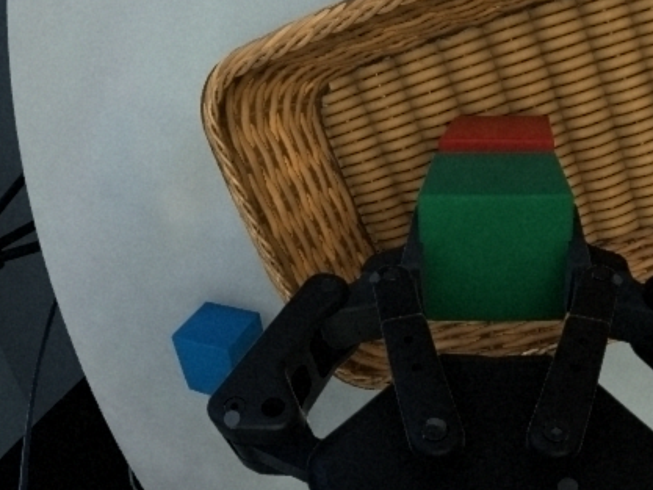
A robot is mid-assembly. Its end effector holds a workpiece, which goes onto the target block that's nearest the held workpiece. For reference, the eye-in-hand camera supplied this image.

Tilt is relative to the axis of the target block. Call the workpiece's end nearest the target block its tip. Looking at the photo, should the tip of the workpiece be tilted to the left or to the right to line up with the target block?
To the right.

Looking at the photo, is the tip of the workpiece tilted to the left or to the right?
To the left.

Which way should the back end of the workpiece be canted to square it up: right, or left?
It should be canted left.

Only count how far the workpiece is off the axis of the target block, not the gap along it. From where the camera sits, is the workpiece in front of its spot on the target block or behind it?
behind

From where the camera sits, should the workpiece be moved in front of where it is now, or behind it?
in front
